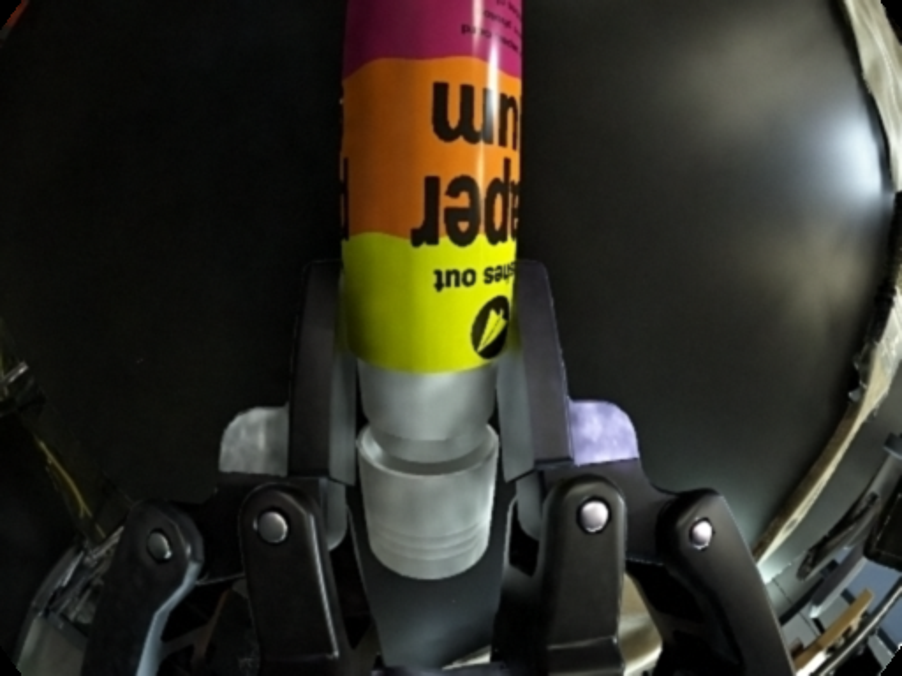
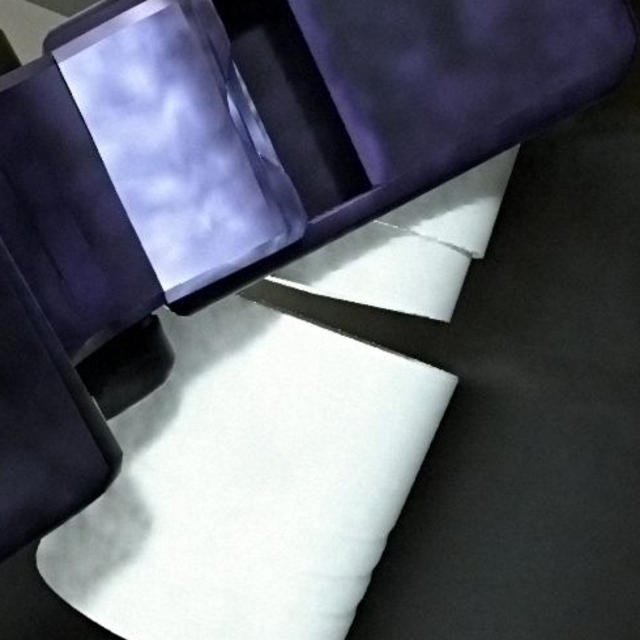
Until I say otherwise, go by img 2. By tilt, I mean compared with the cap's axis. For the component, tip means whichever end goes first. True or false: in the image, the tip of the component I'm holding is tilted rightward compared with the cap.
True
